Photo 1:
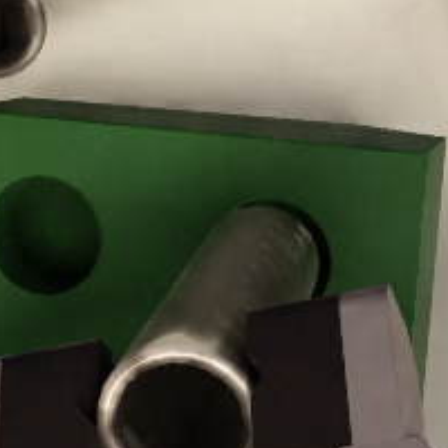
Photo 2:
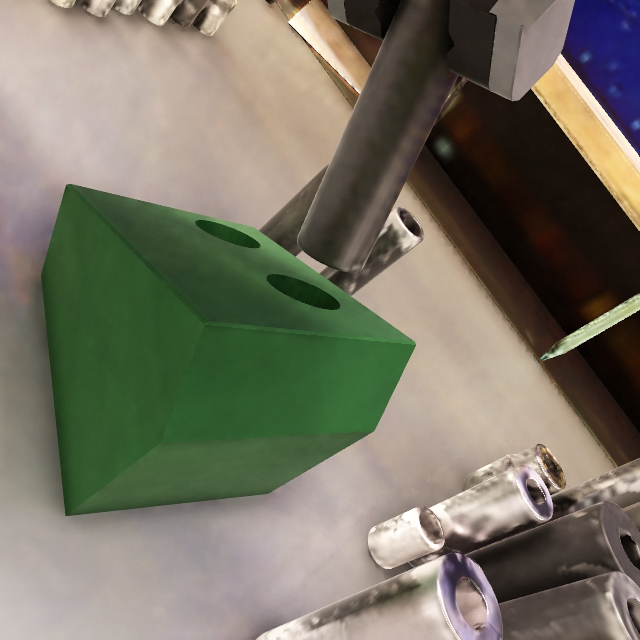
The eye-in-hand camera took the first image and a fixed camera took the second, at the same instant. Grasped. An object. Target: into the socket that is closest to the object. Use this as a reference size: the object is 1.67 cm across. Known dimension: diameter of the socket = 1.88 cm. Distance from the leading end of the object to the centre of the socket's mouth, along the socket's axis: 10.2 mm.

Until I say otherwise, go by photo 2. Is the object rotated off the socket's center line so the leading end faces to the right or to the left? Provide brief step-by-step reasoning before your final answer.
Leading end at (328, 255)
50 mm back along its center line: (429, 39)
If it were straight, that would be at (419, 38)
The difference has a component of 9.2 px to the right
At about 4.88 px/mm, that's 9.2 / 4.88 = 1.9 mm
Its back end leans asin(1.9 / 50) = 2° that way, so its leading end points to the left
Answer: left
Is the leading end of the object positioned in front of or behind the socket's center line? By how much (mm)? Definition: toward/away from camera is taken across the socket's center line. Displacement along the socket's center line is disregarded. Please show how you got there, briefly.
Photo 2: leading end at (328, 255), socket at (303, 291)
Photo 1: leading end at (261, 261), socket at (270, 261)
Let g be the gap along the axis, d the offset away from photo 2's camera, and s the offset to the right in photo 2
s ≈ 2.2 mm
In photo 2 it looks 10.0 mm out along the axis: 0.97 g + 0.25 d = 10.0
In photo 1 it looks -0.7 mm across the axis (down is positive): -1.0 d - 0.06 s = -0.7
Solving: g = 10.2 mm, d = 0.6 mm
Answer: 0.6 mm behind
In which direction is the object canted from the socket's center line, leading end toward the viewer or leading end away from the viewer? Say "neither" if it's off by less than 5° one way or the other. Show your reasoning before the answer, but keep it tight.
If it were straight, the object would be seen about 79° from end-on
It's seen about 72° from end-on
Its back end leans 79 - 72 = 7° toward the viewer, so its leading end points away from the viewer
Answer: away
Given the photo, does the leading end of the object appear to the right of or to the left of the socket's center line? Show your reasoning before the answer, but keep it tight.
Leading end at (328, 255), socket at (303, 291)
Gap along the axis ≈ 10.2 mm
Pushed straight in, it lands at (312, 294)
Its miss has a component of 9.2 px to the right
Scale that way ≈ 4.23 px/mm
Offset = 9.2 / 4.23 = 2.2 mm
Answer: right
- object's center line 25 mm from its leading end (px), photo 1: (235, 313)
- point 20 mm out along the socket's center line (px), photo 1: (235, 287)
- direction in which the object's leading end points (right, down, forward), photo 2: [-0.40, 0.82, 0.41]
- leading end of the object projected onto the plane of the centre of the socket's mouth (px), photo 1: (277, 249)
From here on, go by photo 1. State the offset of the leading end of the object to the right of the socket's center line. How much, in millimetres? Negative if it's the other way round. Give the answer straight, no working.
1.2
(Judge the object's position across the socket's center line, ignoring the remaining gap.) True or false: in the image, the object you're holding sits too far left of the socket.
False
